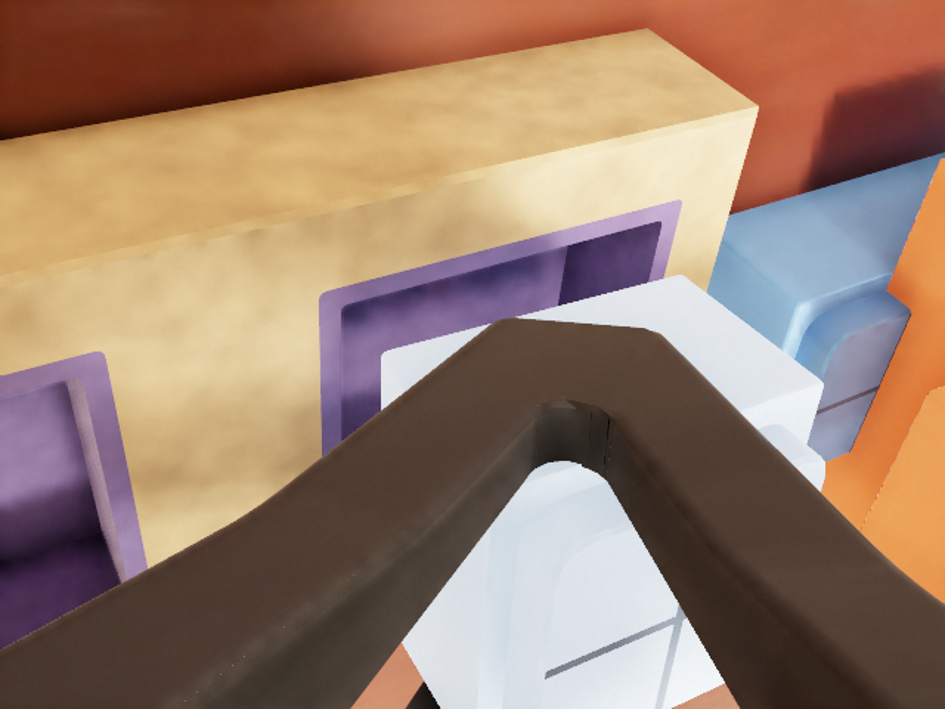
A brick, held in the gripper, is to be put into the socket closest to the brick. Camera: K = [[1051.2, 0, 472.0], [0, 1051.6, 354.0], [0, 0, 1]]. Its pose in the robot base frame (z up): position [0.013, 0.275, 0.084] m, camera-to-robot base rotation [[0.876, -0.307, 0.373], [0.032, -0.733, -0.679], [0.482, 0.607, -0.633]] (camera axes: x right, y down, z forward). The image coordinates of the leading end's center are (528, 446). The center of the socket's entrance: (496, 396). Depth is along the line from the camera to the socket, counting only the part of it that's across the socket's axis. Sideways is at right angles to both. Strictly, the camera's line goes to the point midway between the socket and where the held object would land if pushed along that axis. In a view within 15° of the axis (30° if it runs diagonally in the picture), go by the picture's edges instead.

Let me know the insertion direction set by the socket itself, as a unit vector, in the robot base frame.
[0.00, 0.00, -1.00]
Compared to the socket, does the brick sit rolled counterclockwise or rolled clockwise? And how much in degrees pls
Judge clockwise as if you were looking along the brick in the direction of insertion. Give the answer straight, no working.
Clockwise, 1 degree
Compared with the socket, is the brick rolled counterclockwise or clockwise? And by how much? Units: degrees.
Clockwise, 1 degree
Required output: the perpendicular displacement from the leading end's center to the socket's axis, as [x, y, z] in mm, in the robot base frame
[1.3, -1.3, 0.0]
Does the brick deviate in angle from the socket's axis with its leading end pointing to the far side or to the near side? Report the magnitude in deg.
Far side, 6 degrees
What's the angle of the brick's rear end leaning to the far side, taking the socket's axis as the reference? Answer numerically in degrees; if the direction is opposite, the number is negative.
-6
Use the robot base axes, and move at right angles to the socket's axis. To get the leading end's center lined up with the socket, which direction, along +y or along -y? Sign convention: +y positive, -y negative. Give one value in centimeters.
-0.13
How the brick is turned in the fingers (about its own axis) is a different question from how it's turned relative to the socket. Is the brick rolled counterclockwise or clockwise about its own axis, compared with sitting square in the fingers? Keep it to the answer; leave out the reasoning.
Clockwise
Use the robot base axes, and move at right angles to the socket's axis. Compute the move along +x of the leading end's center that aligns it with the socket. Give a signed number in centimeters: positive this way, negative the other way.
0.13
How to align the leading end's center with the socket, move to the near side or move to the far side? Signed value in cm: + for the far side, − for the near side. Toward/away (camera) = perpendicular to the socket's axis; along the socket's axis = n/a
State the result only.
0.18
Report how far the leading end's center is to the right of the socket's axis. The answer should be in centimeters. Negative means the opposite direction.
-0.05
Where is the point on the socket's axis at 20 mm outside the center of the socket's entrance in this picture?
(603, 533)
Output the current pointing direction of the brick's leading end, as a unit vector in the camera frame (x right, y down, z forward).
[-0.47, -0.52, 0.71]
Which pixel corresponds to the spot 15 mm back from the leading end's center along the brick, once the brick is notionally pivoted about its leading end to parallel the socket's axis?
(615, 558)
